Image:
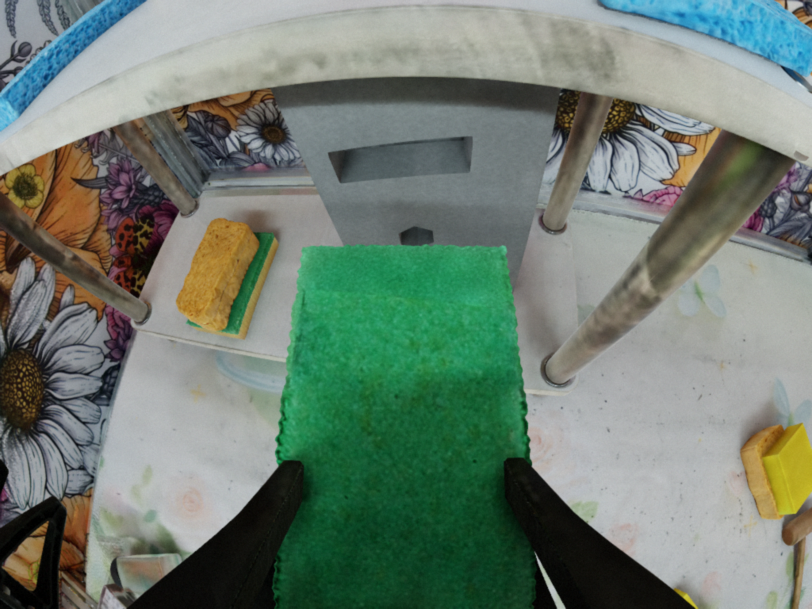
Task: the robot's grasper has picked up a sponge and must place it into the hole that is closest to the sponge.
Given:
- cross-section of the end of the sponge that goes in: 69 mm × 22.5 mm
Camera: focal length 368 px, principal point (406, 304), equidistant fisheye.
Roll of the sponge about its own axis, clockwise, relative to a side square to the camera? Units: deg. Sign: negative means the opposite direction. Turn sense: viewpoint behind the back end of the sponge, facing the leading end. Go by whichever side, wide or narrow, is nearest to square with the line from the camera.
-0.5

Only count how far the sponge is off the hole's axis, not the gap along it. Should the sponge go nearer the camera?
No

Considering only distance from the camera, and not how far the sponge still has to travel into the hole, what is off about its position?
It is too close to the camera

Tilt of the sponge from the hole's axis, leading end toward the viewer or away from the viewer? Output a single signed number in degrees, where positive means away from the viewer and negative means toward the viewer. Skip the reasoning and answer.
2.0

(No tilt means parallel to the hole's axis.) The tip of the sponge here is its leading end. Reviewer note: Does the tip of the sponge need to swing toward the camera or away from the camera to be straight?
The tip needs to swing 2.0° toward the camera.

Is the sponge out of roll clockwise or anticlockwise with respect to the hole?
Clockwise

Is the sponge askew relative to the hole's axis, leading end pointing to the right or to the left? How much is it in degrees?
Right, 1.0°
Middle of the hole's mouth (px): (402, 161)
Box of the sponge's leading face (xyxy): [305, 242, 502, 277]
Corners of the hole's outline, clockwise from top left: (327, 152), (472, 136), (472, 172), (340, 185)
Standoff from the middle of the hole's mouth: 72 mm
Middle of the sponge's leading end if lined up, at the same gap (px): (404, 285)
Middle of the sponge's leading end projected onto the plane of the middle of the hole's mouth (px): (401, 133)
